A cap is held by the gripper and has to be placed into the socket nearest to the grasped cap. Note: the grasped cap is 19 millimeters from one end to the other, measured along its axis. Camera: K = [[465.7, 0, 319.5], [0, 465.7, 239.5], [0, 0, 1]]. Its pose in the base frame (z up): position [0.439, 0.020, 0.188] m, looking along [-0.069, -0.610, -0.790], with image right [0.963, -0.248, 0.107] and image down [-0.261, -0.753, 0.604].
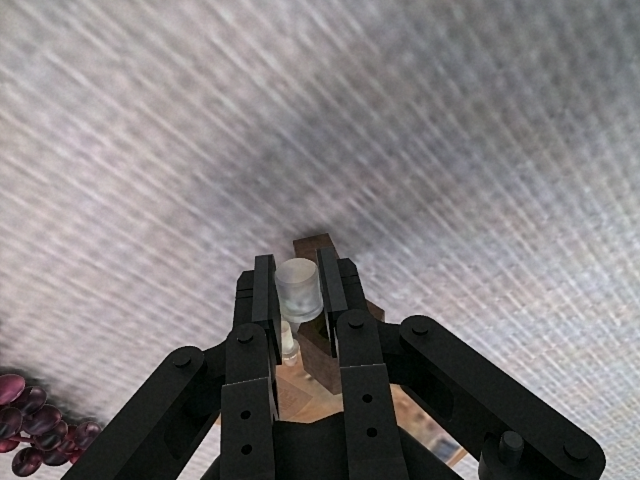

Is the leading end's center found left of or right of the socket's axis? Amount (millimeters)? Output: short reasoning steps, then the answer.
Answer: Leading end at [301, 307], socket at [341, 320]
Gap along the axis ≈ 11.3 mm
Pushed straight in, it lands at [305, 326]
Its miss has a component of 36.6 px left
Scale that way ≈ 2.47 px/mm
Offset = 36.6 / 2.47 = 14.8 mm
Final answer: left, 14.8 mm

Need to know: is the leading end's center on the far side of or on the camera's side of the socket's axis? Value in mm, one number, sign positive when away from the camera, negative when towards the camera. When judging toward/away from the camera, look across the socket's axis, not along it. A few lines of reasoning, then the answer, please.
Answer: Leading end at [301, 307], socket at [341, 320]
Gap along the axis ≈ 11.3 mm
Pushed straight in, it lands at [305, 326]
Its miss has a component of 1.2 px towards the camera
Scale that way ≈ 1.87 px/mm
Offset = 1.2 / 1.87 = 0.6 mm
Final answer: -0.6

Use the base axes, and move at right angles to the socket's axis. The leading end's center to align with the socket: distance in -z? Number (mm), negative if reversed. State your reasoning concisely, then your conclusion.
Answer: Move right ≈ 14.8 mm, along [0.99, -0.15, 0.01]
Move away from the camera ≈ 0.6 mm, along [0.01, 0.00, -1.00]
z: 14.8 × 0.01 + 0.6 × -1.0 = -0.5 mm
Final answer: 0.5

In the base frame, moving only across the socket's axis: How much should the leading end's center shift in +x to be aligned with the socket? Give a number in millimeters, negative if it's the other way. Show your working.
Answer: Move right ≈ 14.8 mm, along [0.99, -0.15, 0.01]
Move away from the camera ≈ 0.6 mm, along [0.01, 0.00, -1.00]
x: 14.8 × 0.99 + 0.6 × 0.01 = 14.7 mm
Final answer: 14.7

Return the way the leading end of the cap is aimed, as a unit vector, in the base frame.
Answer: [-0.17, -0.98, 0.07]

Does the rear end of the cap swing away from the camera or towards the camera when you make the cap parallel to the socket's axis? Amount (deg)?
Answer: towards, 4°

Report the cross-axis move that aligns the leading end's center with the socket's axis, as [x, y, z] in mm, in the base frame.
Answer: [14.6, -2.3, -0.5]

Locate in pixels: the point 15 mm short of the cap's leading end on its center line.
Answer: [297, 277]

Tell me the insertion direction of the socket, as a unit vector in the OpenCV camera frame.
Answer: [0.10, 0.78, 0.61]

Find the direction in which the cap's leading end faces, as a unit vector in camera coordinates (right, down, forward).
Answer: [0.09, 0.82, 0.56]

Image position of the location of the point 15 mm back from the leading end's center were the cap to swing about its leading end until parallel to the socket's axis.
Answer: [296, 279]

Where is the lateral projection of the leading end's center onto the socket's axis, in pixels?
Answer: [339, 301]
